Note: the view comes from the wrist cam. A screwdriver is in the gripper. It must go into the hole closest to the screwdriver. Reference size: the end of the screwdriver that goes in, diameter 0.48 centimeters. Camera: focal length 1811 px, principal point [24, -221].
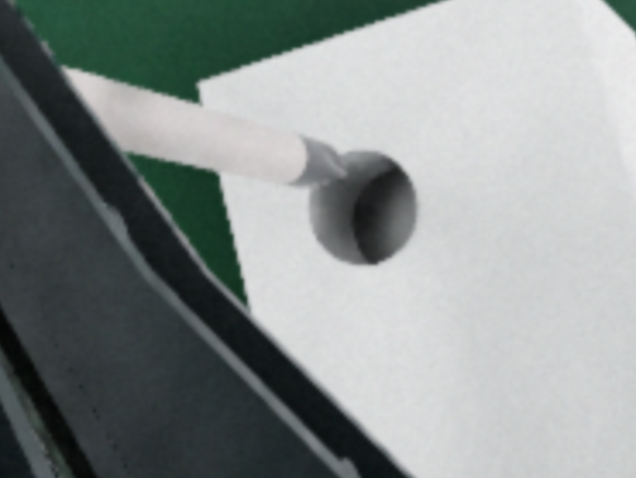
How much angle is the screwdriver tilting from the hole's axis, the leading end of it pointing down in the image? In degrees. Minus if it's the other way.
-3
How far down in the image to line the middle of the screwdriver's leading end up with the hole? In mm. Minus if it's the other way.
2.3
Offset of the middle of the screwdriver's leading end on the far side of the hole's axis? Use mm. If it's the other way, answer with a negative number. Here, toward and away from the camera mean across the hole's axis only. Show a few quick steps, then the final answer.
Leading end at [339, 171], hole at [361, 207]
Gap along the axis ≈ 1.8 mm
Pushed straight in, it lands at [346, 174]
Its miss has a component of 25.9 px farther from the camera
Scale that way ≈ 10.23 px/mm
Offset = 25.9 / 10.23 = 2.5 mm
Answer: 2.5
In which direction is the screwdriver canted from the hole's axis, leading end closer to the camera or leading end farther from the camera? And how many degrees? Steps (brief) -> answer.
Leading end at [339, 171]
30 mm back along its center line: [203, 134]
If it were straight, that would be at [217, 121]
The difference has a component of 9.5 px farther from the camera
At about 11.39 px/mm, that's 9.5 / 11.39 = 0.8 mm
Its tail end leans asin(0.8 / 30) = 2° that way, so its leading end points closer to the camera
Answer: closer, 2°
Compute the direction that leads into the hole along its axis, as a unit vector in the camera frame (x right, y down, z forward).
[0.47, 0.31, 0.82]
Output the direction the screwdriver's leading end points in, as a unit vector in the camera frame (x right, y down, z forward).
[0.51, 0.28, 0.81]
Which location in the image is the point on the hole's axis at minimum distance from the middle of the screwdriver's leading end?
[355, 204]
